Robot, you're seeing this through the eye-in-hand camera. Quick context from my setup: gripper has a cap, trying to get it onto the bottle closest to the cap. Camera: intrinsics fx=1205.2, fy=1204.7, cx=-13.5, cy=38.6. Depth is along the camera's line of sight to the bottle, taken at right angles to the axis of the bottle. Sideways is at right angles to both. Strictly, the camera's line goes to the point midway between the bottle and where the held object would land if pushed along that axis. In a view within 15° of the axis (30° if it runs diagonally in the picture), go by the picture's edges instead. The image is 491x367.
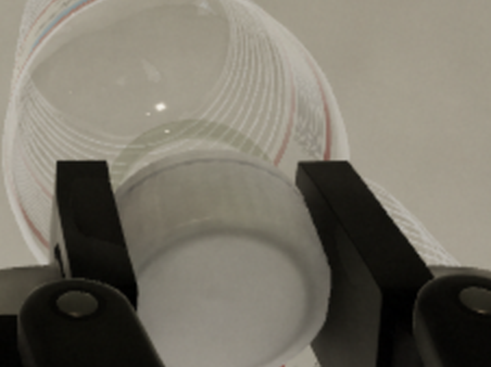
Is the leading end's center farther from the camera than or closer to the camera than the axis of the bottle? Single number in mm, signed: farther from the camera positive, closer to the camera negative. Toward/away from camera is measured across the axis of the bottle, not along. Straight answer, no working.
-6.3
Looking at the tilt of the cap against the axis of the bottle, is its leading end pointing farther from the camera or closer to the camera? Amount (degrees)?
Closer, 17°
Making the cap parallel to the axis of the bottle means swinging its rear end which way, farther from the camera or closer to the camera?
Closer
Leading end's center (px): [201, 236]
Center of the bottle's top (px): [192, 212]
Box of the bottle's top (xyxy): [100, 122, 287, 300]
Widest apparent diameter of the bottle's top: 188 px
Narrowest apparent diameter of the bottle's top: 178 px
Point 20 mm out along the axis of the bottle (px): [209, 255]
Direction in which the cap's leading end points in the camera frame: [-0.01, -0.44, 0.90]
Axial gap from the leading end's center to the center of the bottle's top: 29.0 mm
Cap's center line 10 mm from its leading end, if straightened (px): [211, 263]
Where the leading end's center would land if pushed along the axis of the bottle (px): [179, 176]
